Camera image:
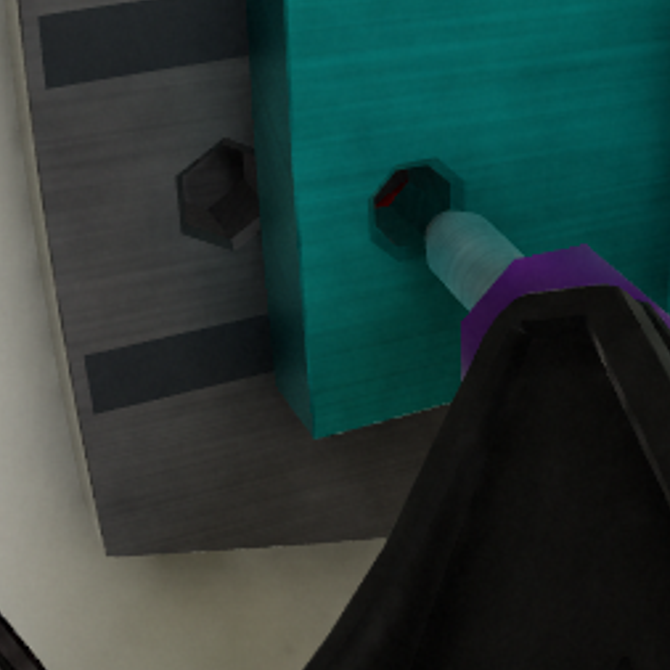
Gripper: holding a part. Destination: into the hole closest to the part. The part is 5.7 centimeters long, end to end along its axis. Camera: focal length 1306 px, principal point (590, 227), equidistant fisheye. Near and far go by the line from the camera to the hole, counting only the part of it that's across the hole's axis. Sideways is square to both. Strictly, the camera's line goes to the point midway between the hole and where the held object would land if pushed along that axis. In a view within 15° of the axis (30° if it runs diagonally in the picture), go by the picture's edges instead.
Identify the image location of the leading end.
(445, 231)
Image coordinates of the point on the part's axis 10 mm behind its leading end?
(484, 271)
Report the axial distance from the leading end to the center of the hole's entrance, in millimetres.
2.1
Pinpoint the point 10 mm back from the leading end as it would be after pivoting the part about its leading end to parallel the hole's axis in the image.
(487, 266)
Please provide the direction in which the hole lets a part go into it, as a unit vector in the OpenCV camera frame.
[-0.52, -0.36, 0.77]
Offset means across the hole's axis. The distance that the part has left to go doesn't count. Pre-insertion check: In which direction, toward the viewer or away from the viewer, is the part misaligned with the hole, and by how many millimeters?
Away from the viewer, 3.3 mm
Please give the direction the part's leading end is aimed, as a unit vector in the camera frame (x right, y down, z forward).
[-0.49, -0.41, 0.77]
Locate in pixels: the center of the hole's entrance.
(417, 209)
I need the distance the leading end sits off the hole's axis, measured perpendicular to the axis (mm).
3.3
